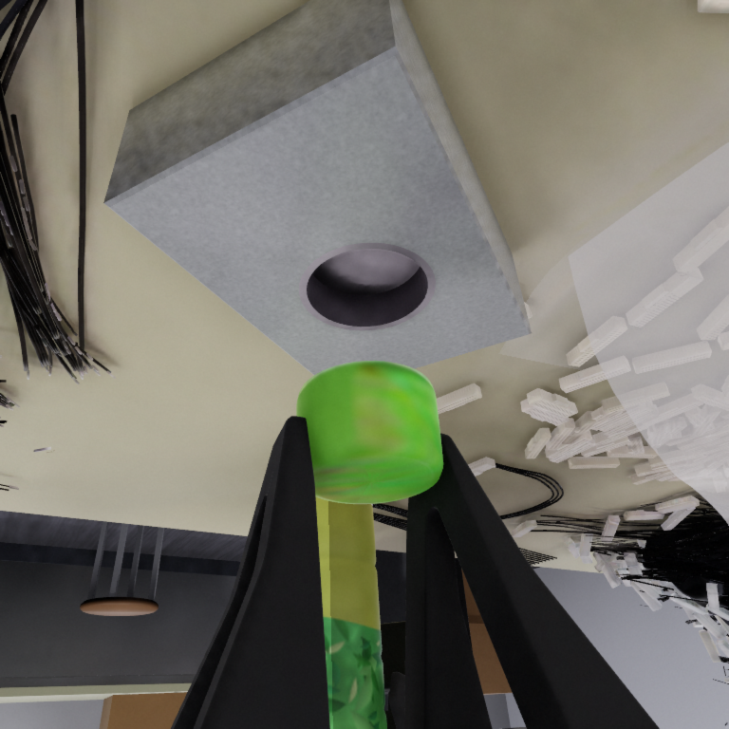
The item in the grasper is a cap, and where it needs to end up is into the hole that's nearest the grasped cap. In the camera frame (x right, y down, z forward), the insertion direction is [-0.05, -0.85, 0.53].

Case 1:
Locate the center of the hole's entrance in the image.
(367, 291)
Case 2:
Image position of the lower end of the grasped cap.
(366, 398)
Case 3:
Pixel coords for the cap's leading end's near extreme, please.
(363, 360)
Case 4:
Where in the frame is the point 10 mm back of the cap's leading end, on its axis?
(368, 439)
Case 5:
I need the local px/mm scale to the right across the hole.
3.9
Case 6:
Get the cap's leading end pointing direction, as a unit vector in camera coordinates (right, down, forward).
[-0.05, -0.83, 0.55]
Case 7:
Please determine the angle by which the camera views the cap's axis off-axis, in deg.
59.8
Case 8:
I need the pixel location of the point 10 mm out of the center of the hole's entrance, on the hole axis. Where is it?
(369, 322)
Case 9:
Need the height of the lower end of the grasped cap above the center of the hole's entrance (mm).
35
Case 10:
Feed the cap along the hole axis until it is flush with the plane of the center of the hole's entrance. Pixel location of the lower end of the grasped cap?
(359, 276)
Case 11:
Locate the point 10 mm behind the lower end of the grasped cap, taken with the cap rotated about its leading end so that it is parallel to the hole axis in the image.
(368, 440)
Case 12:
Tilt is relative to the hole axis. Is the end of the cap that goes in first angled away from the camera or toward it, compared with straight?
away
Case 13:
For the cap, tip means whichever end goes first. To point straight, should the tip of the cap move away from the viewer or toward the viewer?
toward
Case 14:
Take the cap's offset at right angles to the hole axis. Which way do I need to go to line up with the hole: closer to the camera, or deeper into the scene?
Deeper into the scene.
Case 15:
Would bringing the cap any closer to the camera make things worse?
Yes
